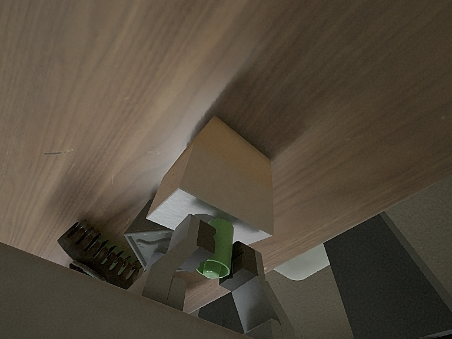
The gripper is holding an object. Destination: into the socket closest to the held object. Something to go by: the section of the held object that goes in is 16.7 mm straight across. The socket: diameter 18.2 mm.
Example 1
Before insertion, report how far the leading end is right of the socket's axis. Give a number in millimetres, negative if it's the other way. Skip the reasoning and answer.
9.2
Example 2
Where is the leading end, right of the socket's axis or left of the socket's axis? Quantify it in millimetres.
Right, 9.2 mm
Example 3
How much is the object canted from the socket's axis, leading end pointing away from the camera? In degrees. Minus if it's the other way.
10.2
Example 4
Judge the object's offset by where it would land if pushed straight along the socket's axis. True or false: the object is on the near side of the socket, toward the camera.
True
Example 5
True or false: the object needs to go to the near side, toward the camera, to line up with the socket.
False
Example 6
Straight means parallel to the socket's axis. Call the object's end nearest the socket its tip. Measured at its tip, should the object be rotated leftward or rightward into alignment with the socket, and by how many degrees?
Leftward, 2.0°
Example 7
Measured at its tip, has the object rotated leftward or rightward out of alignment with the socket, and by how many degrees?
Rightward, 2.0°
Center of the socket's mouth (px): (205, 221)
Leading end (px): (220, 227)
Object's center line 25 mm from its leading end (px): (211, 271)
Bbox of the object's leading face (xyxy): [206, 218, 234, 235]
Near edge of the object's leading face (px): (222, 218)
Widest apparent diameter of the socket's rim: 30 px
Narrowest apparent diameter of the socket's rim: 14 px
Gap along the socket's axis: 5.3 mm
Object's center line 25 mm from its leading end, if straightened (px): (212, 274)
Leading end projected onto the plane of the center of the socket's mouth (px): (221, 219)
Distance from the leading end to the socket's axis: 11.4 mm
